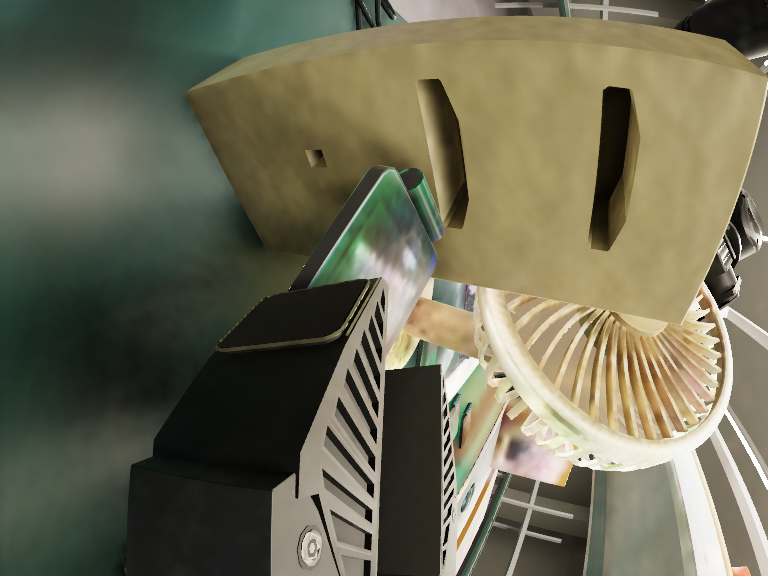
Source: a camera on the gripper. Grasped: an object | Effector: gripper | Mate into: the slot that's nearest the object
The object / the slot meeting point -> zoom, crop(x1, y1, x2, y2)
crop(190, 10, 570, 390)
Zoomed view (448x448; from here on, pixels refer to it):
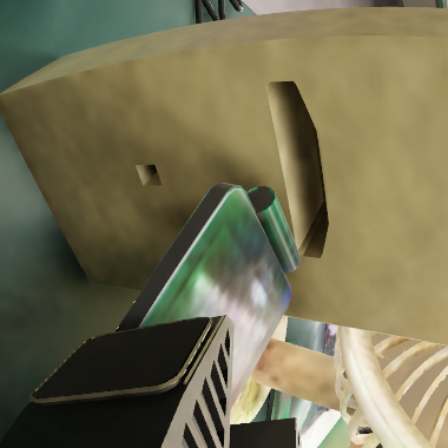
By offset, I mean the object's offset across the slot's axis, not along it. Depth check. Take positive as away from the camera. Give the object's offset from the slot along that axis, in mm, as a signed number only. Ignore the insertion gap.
+12.7
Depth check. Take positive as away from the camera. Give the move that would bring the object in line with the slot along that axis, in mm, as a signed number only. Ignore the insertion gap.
-12.7
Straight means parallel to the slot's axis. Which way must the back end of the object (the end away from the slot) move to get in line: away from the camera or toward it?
Toward it
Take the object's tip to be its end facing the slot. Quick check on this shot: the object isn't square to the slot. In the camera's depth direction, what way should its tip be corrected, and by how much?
Away from the camera, 18°
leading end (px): (280, 220)
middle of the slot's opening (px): (303, 178)
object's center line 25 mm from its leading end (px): (234, 297)
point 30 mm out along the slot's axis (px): (258, 253)
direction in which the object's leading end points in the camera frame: [0.49, -0.84, 0.25]
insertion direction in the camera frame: [0.42, -0.73, 0.54]
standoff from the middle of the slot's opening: 3.8 mm
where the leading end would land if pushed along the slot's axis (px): (285, 212)
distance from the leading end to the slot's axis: 12.7 mm
